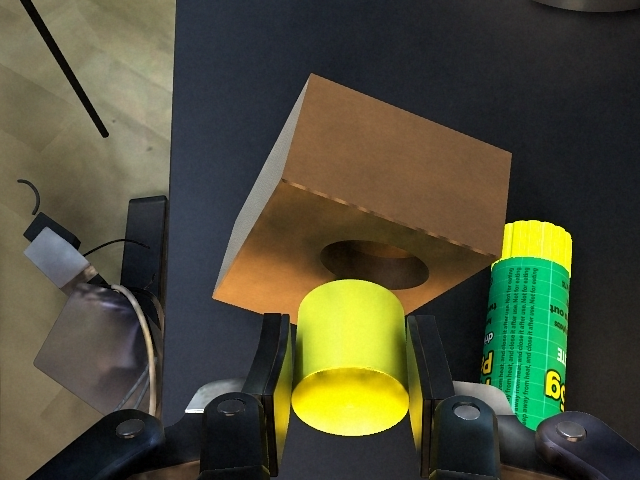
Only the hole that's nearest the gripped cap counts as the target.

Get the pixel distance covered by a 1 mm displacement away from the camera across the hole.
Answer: 1.4
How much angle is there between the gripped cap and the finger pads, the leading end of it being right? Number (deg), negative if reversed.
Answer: 1
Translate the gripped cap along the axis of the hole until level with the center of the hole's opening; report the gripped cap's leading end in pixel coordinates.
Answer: (362,262)
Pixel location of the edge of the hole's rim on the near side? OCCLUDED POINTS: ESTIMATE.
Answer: (379,242)
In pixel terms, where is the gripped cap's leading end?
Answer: (351,316)
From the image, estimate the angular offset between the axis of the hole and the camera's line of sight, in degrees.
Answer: 66
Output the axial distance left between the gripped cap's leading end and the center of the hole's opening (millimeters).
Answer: 17.4
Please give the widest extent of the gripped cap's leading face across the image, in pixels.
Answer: 106
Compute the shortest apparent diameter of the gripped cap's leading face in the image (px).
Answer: 71
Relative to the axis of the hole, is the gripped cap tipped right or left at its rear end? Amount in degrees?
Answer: 8 degrees right
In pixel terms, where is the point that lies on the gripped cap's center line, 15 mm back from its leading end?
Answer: (350,358)
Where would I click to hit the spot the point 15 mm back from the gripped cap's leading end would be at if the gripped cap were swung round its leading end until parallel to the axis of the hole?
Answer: (340,367)
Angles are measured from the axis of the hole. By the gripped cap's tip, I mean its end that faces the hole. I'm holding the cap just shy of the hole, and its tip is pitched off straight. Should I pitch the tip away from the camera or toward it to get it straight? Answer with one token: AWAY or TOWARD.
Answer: TOWARD
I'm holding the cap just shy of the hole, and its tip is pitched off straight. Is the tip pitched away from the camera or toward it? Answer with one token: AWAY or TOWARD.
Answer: AWAY
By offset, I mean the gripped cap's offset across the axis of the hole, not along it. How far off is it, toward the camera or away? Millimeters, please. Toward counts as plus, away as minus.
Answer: +1.5 mm
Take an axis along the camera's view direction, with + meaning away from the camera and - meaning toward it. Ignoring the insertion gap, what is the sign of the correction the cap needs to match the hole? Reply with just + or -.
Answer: +
